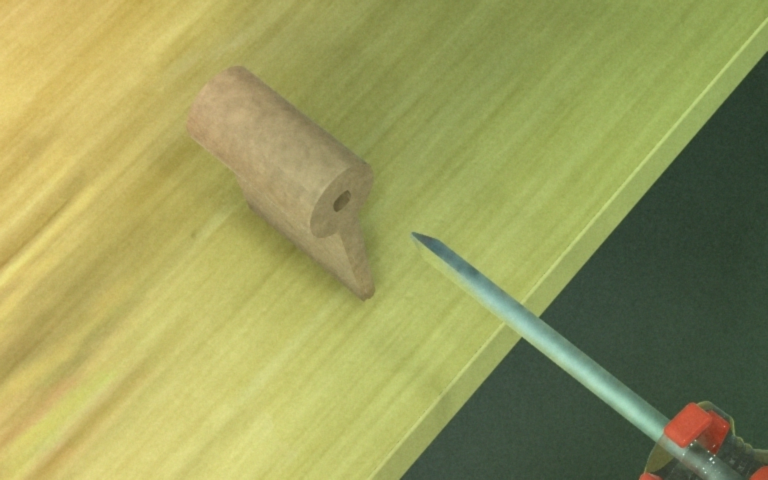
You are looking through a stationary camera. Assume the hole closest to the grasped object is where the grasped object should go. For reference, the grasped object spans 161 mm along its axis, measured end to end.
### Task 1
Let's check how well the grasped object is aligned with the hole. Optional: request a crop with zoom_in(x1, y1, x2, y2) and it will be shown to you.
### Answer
zoom_in(210, 90, 460, 340)
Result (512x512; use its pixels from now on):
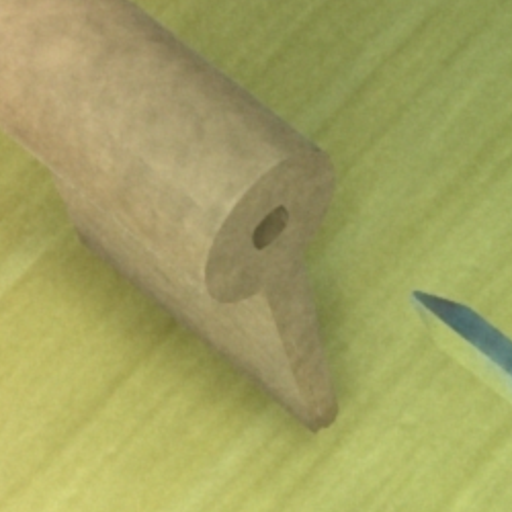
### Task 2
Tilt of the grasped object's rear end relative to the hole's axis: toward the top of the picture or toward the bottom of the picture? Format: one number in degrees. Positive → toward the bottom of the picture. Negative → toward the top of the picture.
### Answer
0
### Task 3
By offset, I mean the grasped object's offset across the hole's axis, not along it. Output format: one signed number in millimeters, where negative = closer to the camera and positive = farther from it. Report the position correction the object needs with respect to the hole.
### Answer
-1.2
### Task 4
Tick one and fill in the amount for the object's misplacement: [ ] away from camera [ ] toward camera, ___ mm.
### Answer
Away from camera, 1.2 mm
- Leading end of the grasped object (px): (413, 295)
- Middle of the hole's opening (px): (270, 227)
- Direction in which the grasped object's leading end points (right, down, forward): [-0.71, -0.56, 0.42]
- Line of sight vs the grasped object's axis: 65 deg
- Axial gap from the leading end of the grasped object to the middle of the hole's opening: 18.9 mm
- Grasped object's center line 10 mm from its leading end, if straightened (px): (476, 345)
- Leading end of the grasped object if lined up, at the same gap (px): (387, 320)
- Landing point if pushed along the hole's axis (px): (296, 202)
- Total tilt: 0 deg
